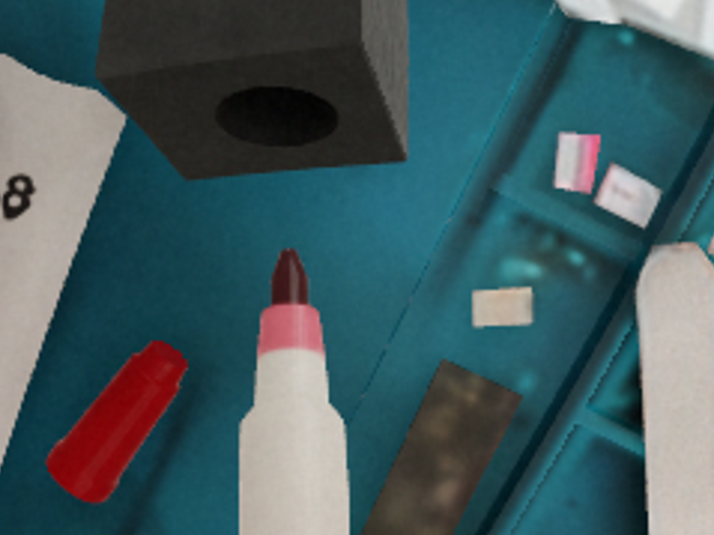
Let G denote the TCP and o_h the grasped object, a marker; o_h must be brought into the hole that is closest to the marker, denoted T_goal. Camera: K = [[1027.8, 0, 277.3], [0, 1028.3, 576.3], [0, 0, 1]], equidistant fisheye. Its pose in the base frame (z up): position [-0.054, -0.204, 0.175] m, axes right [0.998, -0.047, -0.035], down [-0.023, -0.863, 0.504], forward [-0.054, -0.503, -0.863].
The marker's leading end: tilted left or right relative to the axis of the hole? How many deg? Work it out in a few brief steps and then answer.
Leading end at [288, 248]
30 mm back along its center line: [293, 496]
If it were straight, that would be at [276, 497]
The difference has a component of 16.5 px right
At about 8.99 px/mm, that's 16.5 / 8.99 = 1.8 mm
Its back end leans asin(1.8 / 30) = 3° that way, so its leading end points left
Final answer: Left, 3°
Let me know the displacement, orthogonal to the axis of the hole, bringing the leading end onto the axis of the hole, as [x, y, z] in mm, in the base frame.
[-2.6, -2.4, -3.7]
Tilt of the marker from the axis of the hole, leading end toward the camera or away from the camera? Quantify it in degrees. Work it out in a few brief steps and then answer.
If it were straight, the marker would be seen about 67° from end-on
It's seen about 65° from end-on
Its back end leans 67 - 65 = 2° toward the camera, so its leading end points away from the camera
Final answer: Away, 2°
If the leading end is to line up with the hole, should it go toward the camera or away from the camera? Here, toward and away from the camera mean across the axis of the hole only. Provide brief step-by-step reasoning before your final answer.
Leading end at [288, 248], hole at [276, 118]
Gap along the axis ≈ 20.5 mm
Pushed straight in, it lands at [295, 101]
Its miss has a component of 17.7 px toward the camera
Scale that way ≈ 3.87 px/mm
Offset = 17.7 / 3.87 = 4.6 mm
Final answer: Away
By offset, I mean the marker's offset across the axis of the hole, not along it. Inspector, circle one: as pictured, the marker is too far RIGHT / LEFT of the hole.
Right
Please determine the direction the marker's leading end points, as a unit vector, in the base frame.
[0.00, 0.80, -0.60]
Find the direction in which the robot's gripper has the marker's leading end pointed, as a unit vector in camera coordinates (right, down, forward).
[-0.02, -0.99, 0.11]
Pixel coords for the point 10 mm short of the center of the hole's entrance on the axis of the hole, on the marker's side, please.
[273, 185]
